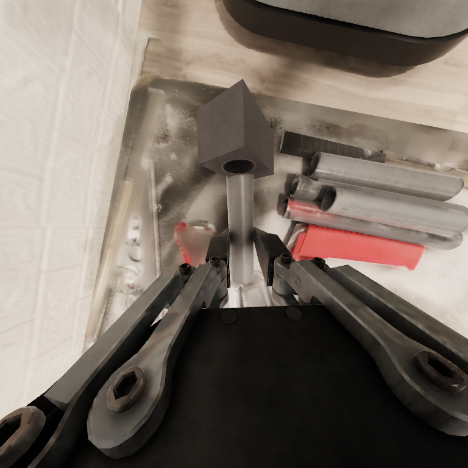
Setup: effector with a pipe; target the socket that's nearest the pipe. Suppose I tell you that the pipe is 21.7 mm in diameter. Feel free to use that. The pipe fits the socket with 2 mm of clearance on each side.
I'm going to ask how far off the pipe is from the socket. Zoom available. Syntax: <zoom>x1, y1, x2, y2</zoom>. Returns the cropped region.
<zoom>170, 110, 310, 250</zoom>
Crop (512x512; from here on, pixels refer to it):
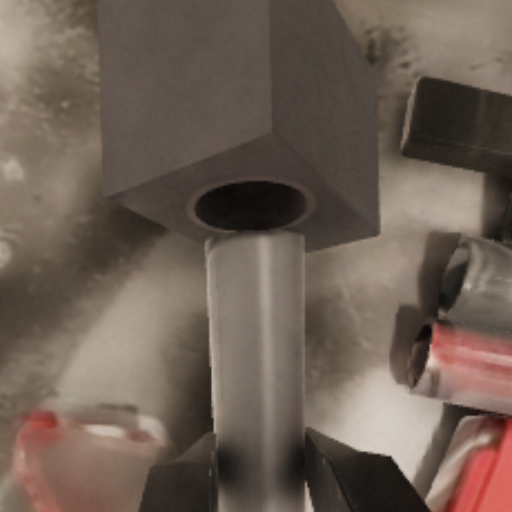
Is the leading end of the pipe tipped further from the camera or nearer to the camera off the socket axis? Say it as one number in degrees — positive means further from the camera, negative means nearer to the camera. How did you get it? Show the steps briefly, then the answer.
If it were straight, the pipe would be seen about 69° from end-on
It's seen about 80° from end-on
Its tail end leans 80 - 69 = 11° further from the camera, so its leading end points nearer to the camera
Answer: -11
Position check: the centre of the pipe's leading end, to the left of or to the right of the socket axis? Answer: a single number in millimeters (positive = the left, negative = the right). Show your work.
Leading end at [254, 240], socket at [251, 209]
Gap along the axis ≈ 7.7 mm
Pushed straight in, it lands at [253, 205]
Its miss has a component of 2.7 px to the right
Scale that way ≈ 4.46 px/mm
Offset = 2.7 / 4.46 = 0.6 mm
Answer: -0.6
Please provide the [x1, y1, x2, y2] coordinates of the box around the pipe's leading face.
[205, 230, 303, 248]
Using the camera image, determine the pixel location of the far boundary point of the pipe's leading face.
[254, 248]
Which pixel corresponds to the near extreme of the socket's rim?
[250, 181]
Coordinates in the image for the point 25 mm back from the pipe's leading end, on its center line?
[257, 354]
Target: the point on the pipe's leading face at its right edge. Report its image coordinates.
[303, 238]
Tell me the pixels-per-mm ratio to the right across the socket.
4.4
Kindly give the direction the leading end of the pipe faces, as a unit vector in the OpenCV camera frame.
[-0.04, -0.98, -0.21]
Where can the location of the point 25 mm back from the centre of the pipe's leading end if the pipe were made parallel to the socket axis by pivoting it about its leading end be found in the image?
[257, 353]
